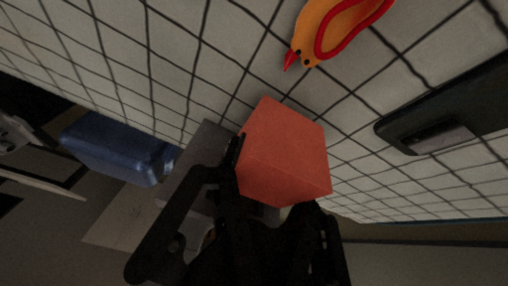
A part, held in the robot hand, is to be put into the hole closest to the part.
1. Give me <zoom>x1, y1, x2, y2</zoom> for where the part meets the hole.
<zoom>160, 90, 300, 230</zoom>
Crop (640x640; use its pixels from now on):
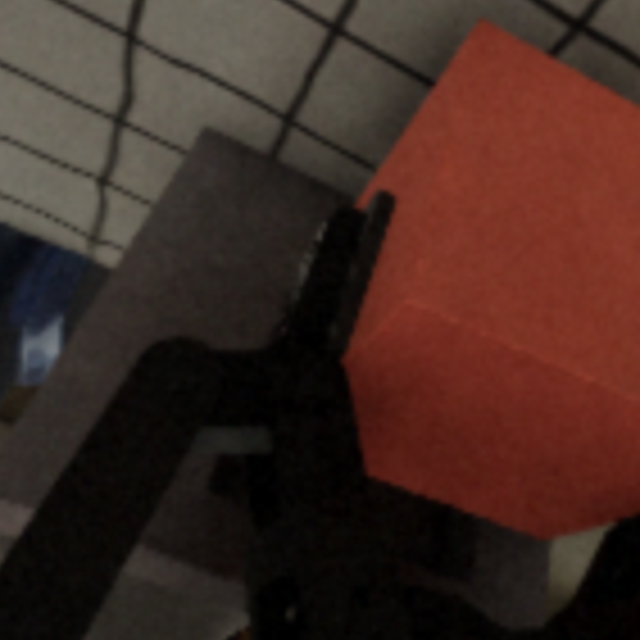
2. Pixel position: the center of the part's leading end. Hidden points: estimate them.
(443, 358)
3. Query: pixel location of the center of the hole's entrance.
(382, 404)
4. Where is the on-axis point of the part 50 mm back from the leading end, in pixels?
(556, 265)
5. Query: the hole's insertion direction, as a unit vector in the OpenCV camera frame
[-0.43, 0.49, 0.76]
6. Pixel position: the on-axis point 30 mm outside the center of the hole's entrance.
(428, 367)
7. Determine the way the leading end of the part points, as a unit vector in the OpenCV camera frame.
[-0.44, 0.50, 0.75]
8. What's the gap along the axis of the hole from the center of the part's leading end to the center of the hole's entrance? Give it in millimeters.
Can't tell exactly from this far: about 13 to 33 mm. A closer look would help.
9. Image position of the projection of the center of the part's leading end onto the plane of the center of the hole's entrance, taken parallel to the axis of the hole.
(400, 392)
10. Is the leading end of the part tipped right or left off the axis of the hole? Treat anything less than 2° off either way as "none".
none
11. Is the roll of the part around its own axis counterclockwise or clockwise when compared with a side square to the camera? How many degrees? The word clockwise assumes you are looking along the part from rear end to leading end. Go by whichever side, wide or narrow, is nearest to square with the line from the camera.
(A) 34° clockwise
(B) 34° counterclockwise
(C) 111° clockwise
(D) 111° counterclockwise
B
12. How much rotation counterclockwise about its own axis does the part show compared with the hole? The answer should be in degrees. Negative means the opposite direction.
1
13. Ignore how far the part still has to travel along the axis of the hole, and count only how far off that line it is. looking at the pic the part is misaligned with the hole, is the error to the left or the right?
to the right
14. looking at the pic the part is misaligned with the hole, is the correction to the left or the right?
to the left
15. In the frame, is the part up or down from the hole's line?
It's up from the line in the frame.
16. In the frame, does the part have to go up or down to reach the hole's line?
It has to go down in the frame.
